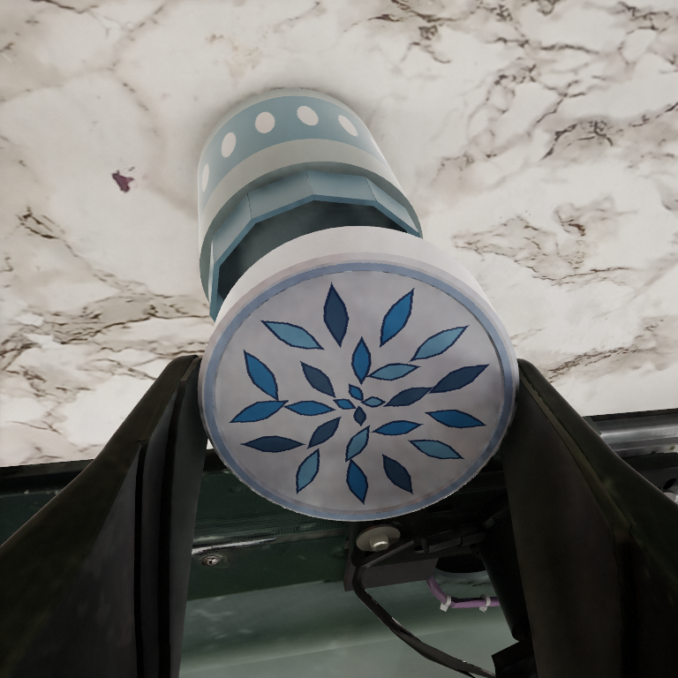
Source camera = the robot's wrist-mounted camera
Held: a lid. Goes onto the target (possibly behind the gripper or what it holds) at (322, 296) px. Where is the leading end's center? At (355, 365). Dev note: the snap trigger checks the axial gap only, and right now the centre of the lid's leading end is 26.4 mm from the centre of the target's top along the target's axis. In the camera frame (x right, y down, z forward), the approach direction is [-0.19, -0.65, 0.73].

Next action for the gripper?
Tilt the lid's tail end 6 degrees right and 15 degrees to the far side, pivoting on its leading end. Shift the lid 0.0031 m left. Then guide it straight on.
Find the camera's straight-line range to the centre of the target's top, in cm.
15.1 cm
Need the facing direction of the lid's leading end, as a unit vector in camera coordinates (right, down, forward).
[-0.02, -0.47, 0.88]
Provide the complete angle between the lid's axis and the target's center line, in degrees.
16 degrees
